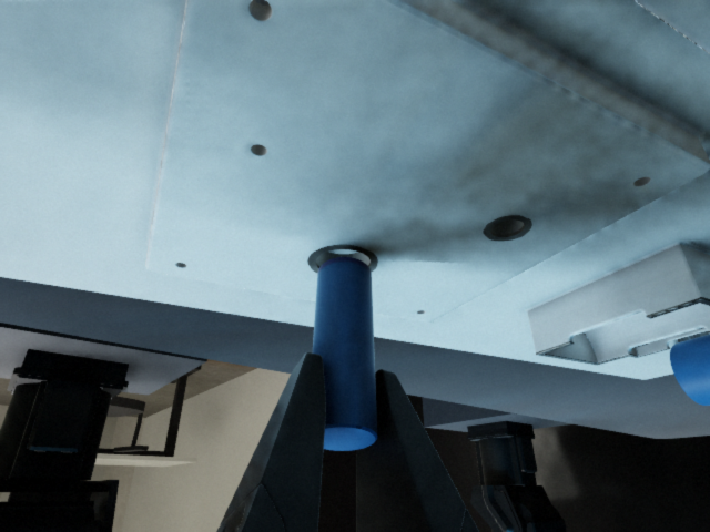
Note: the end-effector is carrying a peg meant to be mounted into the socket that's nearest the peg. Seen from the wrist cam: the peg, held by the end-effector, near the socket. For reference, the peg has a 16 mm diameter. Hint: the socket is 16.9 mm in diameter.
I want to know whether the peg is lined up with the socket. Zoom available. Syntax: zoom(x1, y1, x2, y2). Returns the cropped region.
zoom(210, 220, 500, 510)
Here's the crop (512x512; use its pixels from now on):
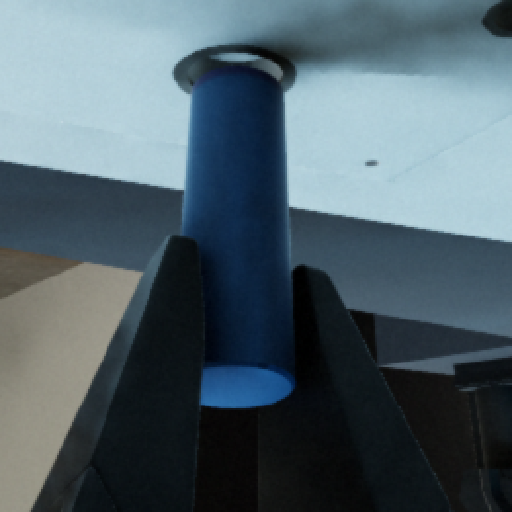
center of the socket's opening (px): [235, 77]
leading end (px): [237, 95]
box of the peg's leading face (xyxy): [190, 63, 284, 124]
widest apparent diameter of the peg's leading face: 94 px
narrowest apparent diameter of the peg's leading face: 61 px
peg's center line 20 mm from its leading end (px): [236, 195]
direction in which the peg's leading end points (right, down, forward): [0.00, -0.75, 0.66]
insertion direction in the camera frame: [-0.01, -0.88, 0.47]
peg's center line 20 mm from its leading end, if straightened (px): [236, 208]
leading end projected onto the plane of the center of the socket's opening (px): [237, 69]

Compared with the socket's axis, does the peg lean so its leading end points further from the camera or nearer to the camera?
further

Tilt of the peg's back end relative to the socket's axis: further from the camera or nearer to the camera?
nearer

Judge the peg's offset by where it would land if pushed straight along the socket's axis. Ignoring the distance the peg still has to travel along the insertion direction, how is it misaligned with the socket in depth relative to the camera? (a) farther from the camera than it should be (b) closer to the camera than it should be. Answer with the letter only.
b

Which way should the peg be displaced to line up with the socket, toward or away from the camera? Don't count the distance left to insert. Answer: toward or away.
away
